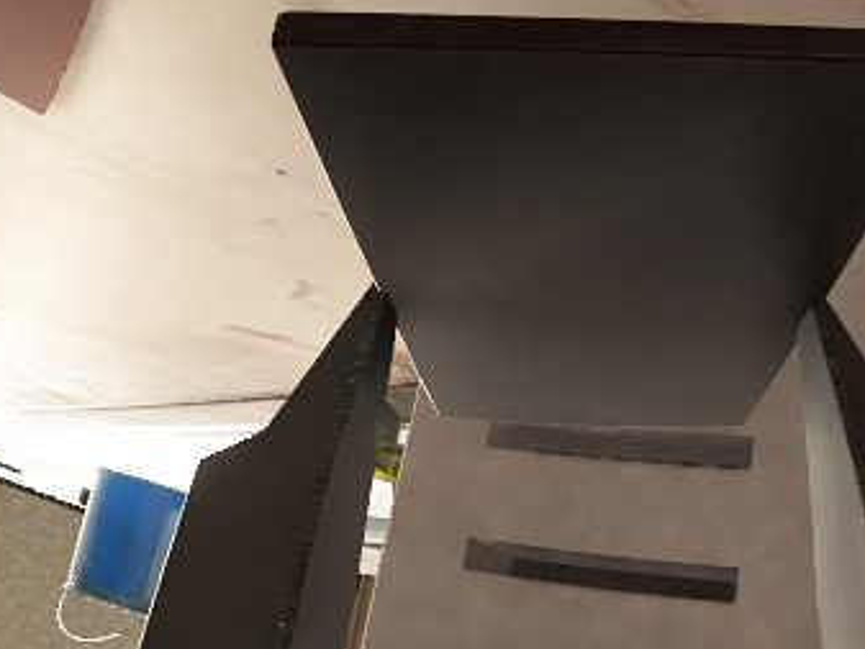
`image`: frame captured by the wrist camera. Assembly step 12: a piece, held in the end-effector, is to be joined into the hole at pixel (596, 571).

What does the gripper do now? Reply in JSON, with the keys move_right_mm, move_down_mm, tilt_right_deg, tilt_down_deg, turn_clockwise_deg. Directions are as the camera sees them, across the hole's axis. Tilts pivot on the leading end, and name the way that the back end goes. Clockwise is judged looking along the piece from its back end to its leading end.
{"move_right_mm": -8.6, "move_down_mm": 21.6, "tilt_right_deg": -15, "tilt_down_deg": -2, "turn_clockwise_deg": 7}
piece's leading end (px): [591, 416]
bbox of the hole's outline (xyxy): [461, 536, 739, 603]
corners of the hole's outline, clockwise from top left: [468, 536], [739, 567], [734, 603], [461, 569]
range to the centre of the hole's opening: 20.7 cm
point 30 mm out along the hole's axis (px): [553, 549]
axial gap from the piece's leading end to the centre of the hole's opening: 37 mm
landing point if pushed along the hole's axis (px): [635, 464]
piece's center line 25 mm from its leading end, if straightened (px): [549, 371]
